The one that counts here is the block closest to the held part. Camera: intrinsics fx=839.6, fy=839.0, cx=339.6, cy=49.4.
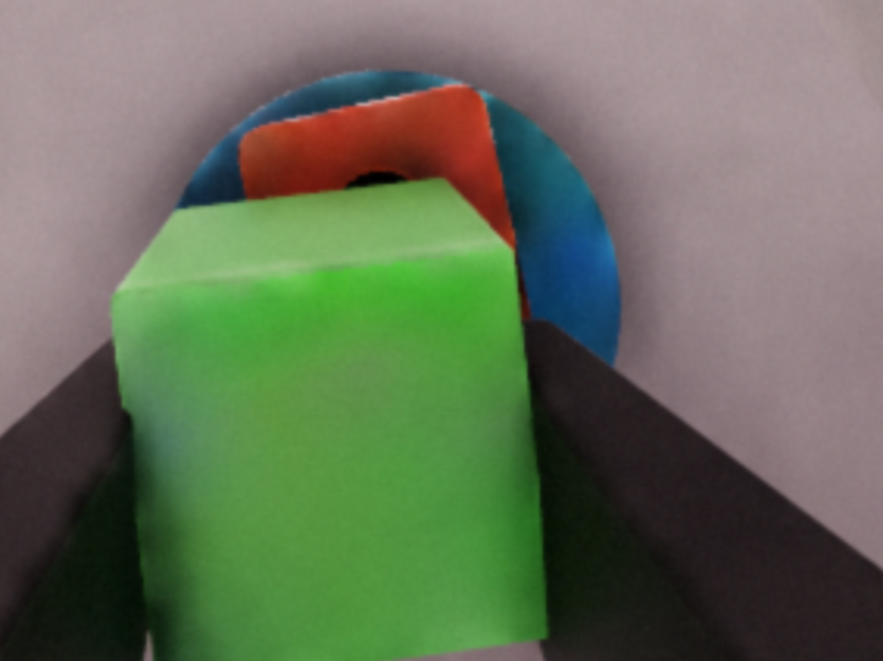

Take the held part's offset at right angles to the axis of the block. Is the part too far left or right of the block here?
left

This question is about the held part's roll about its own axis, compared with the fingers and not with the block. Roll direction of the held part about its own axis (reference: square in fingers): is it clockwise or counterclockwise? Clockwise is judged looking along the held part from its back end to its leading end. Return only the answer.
counterclockwise

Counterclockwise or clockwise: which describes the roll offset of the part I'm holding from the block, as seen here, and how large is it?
Clockwise, 5°.

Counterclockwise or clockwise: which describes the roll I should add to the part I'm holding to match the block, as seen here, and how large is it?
Counterclockwise, 5°.

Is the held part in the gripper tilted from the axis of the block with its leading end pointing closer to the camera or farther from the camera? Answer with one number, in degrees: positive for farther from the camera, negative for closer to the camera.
-4

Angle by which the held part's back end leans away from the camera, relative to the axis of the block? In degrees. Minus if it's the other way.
4

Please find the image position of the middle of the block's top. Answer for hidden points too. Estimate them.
[402, 319]

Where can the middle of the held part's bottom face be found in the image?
[326, 327]

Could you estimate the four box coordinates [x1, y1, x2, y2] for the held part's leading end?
[172, 175, 476, 480]

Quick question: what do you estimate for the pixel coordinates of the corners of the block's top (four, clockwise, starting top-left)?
[230, 132], [482, 78], [576, 507], [320, 569]

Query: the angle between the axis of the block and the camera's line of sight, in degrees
16°

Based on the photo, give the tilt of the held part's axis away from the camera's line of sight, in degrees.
20°

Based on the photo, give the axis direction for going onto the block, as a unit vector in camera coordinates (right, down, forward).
[-0.04, 0.05, 1.00]

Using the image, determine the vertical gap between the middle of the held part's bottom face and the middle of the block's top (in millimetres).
1.3 mm

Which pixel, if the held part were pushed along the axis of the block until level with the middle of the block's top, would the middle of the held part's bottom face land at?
[325, 324]

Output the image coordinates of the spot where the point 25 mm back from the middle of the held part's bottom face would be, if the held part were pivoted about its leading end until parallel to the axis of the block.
[335, 429]
